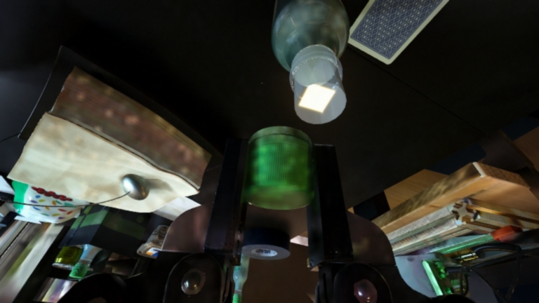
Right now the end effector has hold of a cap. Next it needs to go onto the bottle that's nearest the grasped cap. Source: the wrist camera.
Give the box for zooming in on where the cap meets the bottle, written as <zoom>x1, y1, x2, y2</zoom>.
<zoom>200, 50, 380, 230</zoom>
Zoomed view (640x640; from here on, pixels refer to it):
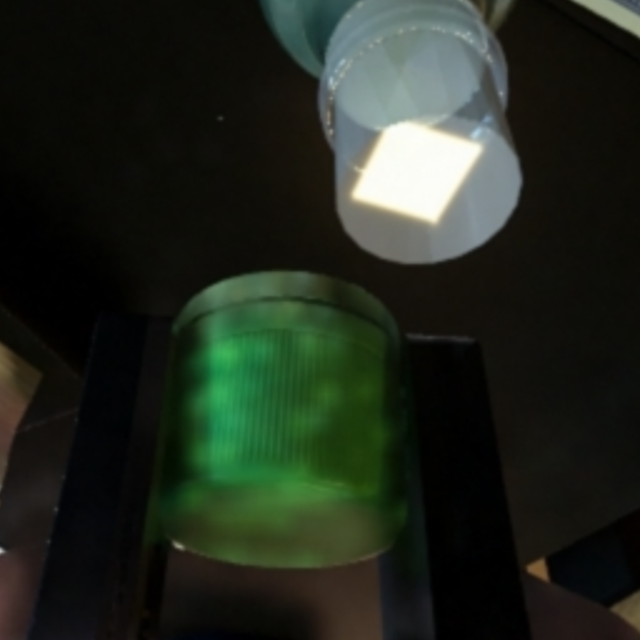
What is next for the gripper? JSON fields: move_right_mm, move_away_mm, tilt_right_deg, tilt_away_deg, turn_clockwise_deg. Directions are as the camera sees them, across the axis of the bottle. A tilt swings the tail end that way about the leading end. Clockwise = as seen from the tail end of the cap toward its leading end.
{"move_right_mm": 16.9, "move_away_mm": -6.8, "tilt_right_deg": 2, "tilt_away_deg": -8, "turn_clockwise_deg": 0}
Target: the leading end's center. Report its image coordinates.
[285, 340]
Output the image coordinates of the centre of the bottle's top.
[427, 196]
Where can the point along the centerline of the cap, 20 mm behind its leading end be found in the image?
[279, 507]
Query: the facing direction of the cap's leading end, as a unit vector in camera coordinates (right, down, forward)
[0.06, -0.84, 0.54]
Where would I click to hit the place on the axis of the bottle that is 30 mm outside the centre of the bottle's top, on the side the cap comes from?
[461, 400]
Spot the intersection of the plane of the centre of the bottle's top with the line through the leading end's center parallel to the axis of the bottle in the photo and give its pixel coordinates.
[288, 253]
